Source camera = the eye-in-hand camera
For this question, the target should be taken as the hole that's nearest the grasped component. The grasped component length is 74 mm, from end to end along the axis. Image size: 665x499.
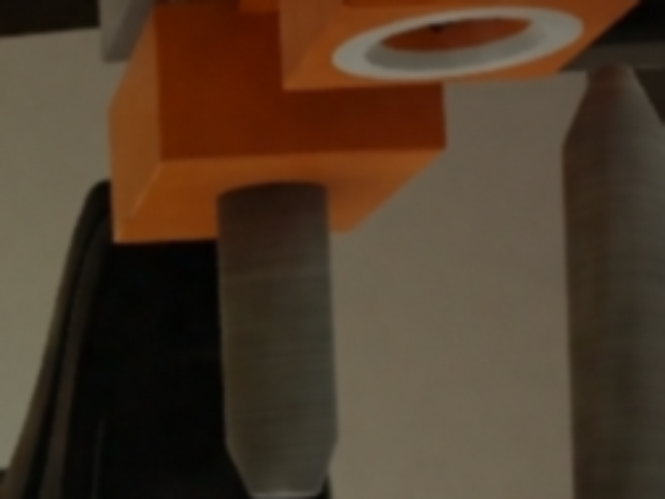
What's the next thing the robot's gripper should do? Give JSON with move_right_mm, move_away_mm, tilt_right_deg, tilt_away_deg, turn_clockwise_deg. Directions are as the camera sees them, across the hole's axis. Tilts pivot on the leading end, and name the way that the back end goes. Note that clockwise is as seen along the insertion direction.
{"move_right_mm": -9.0, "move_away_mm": 0.7, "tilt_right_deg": 1, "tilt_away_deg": 14, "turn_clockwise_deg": 0}
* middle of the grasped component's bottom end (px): [611, 68]
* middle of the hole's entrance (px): [455, 45]
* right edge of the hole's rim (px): [541, 33]
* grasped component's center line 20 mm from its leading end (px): [623, 378]
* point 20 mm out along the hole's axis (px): [470, 364]
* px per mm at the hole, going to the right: 16.9
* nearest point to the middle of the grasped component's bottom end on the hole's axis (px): [457, 91]
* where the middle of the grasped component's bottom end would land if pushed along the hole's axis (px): [608, 21]
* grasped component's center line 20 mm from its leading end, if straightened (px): [626, 397]
